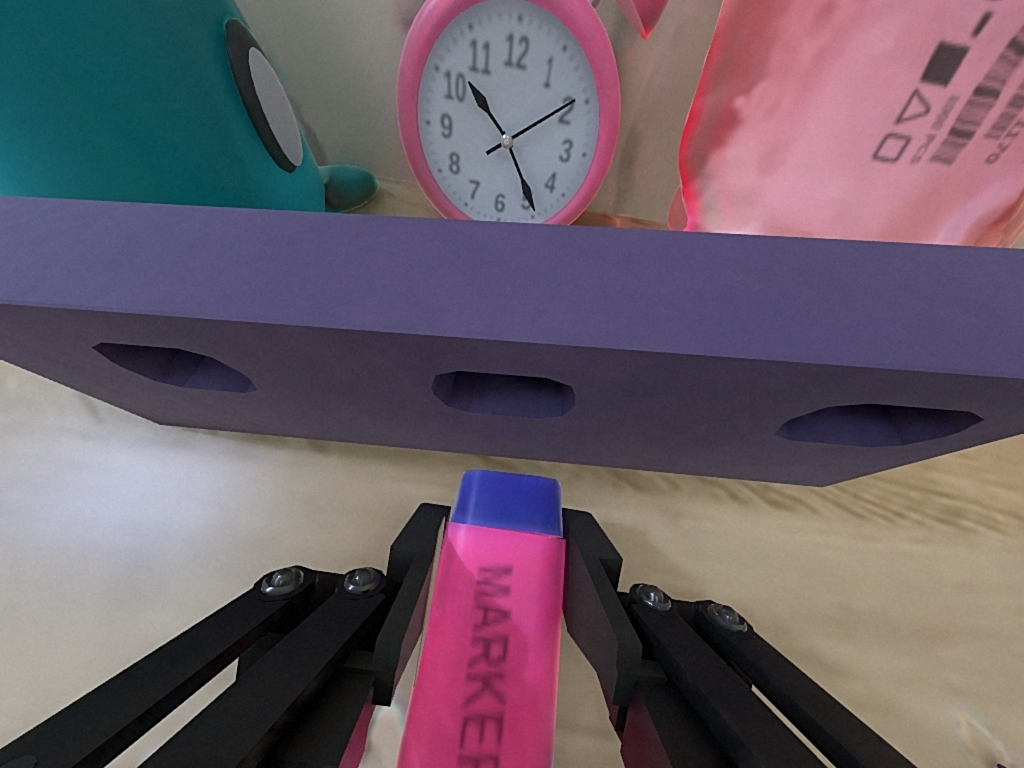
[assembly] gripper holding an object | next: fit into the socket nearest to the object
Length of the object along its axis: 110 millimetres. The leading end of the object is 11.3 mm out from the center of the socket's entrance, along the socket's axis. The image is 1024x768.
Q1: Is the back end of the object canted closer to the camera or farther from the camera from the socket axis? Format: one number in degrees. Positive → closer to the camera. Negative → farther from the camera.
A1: -3.1
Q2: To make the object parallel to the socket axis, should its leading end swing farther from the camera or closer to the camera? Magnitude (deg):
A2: 3.1° farther
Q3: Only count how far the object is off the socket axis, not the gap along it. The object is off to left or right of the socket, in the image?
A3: Right
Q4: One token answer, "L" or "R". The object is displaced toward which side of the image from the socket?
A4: R
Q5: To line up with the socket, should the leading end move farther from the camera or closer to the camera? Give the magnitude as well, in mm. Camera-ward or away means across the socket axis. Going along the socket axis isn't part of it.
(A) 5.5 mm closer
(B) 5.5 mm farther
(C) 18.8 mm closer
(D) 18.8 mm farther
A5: C
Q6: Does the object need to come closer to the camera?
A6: Yes.
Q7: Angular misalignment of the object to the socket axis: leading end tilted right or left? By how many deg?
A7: 0.6° right
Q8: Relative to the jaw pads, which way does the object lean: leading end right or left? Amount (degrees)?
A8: 0.4° left
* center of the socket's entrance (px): (503, 397)
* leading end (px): (511, 478)
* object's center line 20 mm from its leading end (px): (500, 577)
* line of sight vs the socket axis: 61.9°
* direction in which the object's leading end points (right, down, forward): [0.11, -0.88, 0.46]
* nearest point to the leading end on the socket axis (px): (496, 451)
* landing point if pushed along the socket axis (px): (515, 433)
